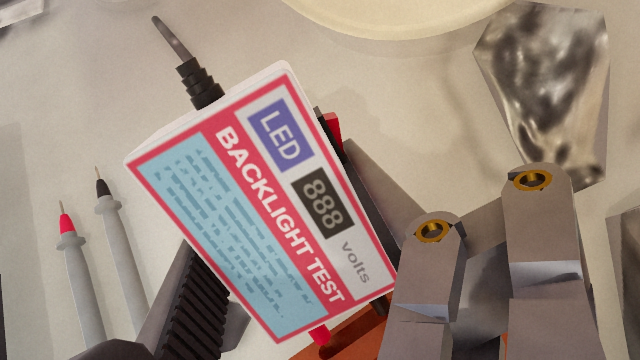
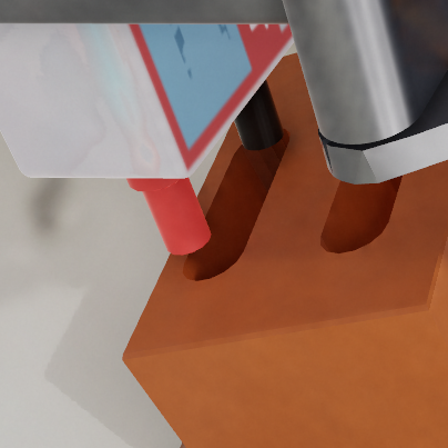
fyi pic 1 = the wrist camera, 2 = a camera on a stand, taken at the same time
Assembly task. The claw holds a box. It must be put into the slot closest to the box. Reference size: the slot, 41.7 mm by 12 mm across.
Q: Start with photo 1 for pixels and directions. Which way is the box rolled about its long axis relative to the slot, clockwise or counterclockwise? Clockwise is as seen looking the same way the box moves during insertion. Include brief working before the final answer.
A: Across its leading end, its midline runs from (315, 341) to (391, 304)
Matched to the slot, that would run from (316, 346) to (389, 300)
So it's rolled about 9° clockwise
Final answer: clockwise
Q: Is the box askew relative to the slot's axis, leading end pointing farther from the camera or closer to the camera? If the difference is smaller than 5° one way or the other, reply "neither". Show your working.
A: If it were straight, the box would be seen about 54° from end-on
It's seen about 45° from end-on
Its rear end leans 54 - 45 = 9° closer to the camera, so its leading end points farther from the camera
Final answer: farther
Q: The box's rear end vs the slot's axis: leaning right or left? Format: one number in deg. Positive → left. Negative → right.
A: -2
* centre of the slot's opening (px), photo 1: (357, 328)
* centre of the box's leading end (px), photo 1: (352, 323)
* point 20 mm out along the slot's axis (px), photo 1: (334, 295)
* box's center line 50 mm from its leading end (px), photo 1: (297, 241)
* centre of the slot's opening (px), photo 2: (238, 199)
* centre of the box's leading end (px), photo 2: (227, 187)
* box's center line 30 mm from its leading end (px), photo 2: (169, 34)
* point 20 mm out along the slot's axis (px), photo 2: (184, 109)
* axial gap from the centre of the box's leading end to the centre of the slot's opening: 3.4 mm
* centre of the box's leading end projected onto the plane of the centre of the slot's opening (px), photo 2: (236, 201)
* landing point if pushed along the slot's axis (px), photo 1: (356, 328)
